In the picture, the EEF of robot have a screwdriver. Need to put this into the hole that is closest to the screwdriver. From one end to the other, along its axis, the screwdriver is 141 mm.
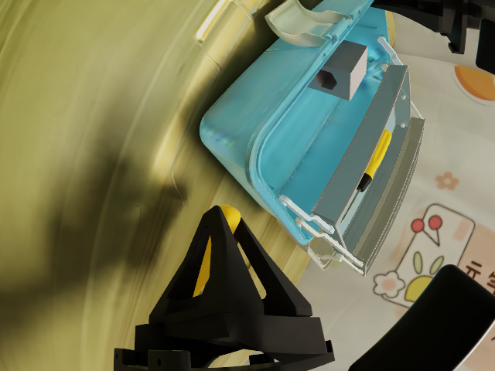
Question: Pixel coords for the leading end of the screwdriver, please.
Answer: (232, 207)
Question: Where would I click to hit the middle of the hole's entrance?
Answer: (325, 79)
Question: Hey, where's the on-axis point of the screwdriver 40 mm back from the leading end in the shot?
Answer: (204, 260)
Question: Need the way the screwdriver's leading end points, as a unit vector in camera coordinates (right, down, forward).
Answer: [0.46, -0.88, 0.13]
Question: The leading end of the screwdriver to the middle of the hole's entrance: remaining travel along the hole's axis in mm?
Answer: 138.7 mm
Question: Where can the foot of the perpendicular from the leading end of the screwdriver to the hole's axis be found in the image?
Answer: (232, 208)
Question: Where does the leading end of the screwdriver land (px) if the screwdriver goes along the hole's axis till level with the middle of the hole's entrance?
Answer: (328, 73)
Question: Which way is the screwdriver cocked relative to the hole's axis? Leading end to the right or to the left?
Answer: left
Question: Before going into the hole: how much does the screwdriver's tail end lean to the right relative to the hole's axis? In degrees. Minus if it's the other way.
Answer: 8
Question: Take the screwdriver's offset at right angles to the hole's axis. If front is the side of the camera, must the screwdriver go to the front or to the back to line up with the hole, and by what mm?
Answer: To the back, 9.3 mm.
